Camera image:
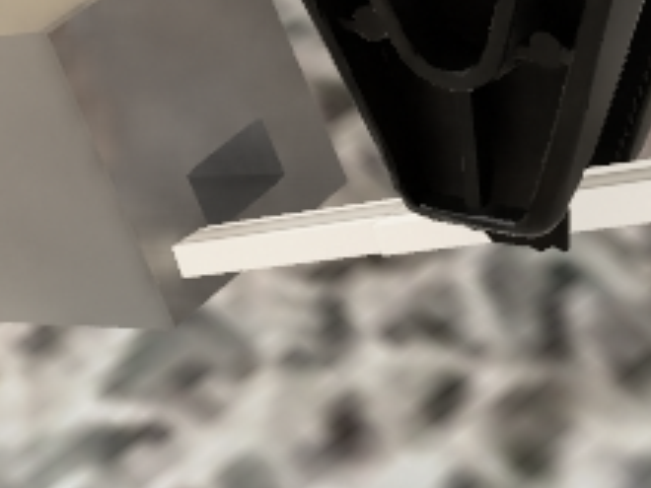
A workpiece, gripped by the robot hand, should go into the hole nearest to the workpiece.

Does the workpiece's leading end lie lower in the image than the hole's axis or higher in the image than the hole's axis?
Lower

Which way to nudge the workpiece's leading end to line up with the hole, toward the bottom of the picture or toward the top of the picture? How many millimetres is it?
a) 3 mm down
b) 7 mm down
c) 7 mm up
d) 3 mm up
c

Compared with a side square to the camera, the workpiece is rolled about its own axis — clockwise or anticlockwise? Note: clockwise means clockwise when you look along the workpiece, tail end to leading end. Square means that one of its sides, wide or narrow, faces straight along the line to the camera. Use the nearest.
Anticlockwise

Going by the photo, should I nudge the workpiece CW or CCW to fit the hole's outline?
Nudge it 8° CCW.

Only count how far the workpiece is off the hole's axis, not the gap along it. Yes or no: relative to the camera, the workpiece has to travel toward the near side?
No

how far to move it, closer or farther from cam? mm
farther, 8 mm

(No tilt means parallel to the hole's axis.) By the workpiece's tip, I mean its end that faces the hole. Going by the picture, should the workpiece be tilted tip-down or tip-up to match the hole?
tip-up

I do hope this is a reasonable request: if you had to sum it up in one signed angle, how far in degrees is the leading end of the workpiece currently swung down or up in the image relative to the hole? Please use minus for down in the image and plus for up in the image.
-6°

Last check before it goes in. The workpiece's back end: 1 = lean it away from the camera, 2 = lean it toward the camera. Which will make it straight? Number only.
2
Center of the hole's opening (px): [236, 174]
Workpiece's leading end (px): [191, 252]
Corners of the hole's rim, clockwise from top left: [185, 173], [260, 115], [285, 176], [212, 235]
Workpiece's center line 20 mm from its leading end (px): [363, 228]
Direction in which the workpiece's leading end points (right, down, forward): [-0.67, 0.22, 0.70]
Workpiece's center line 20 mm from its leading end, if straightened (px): [353, 253]
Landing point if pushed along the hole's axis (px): [176, 252]
